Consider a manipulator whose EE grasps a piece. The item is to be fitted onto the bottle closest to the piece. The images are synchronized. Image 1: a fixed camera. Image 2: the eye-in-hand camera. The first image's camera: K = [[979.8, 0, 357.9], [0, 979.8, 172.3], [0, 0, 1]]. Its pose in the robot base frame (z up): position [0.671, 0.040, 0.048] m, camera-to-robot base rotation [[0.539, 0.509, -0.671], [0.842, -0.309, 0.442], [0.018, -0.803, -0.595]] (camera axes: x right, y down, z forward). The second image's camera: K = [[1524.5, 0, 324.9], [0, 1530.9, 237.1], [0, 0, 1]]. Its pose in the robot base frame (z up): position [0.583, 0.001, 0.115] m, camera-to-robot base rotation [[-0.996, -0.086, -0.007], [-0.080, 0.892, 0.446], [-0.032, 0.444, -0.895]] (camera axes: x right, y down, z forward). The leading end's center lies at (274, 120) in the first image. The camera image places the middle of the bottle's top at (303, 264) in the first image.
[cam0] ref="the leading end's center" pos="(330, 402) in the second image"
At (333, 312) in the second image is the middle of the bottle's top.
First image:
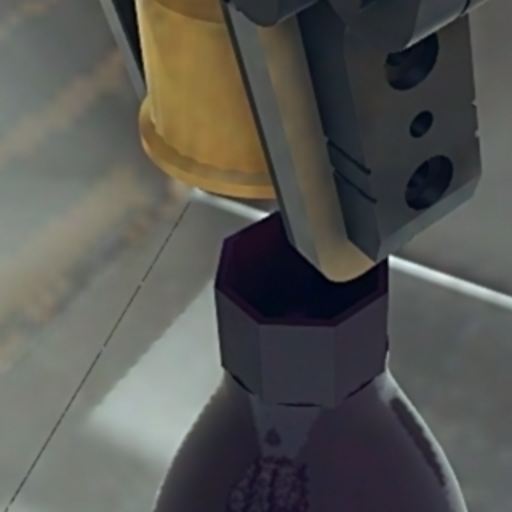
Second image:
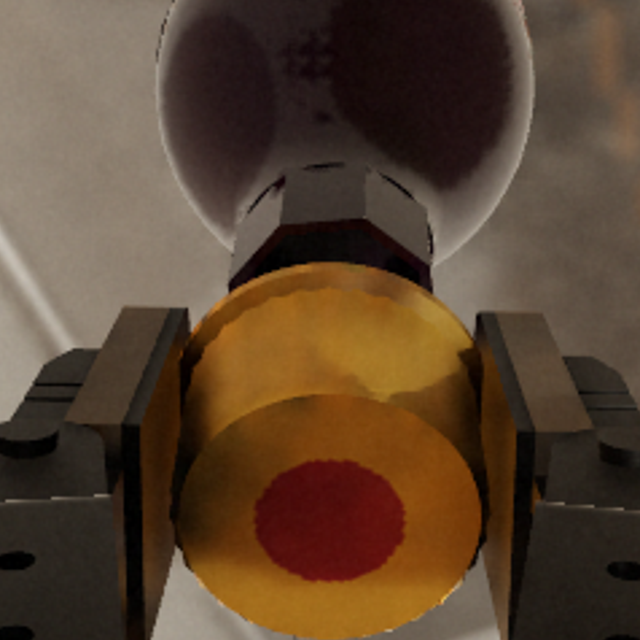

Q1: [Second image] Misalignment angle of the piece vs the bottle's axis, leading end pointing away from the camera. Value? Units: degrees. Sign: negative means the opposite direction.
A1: -1
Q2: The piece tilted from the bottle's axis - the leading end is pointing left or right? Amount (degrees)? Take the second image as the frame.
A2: 1 degree left
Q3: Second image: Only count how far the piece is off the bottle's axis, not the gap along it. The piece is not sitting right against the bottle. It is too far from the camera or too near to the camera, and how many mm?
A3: Too near to the camera, by 3.7 mm.
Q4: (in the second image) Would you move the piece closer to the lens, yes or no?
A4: No
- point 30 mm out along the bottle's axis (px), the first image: (299, 84)
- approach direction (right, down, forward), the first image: [-0.02, 0.80, 0.60]
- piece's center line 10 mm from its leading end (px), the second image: (330, 459)
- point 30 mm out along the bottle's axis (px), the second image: (325, 454)
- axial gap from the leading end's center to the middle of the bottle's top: 25.9 mm
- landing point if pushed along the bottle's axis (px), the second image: (336, 284)
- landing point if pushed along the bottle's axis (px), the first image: (280, 273)
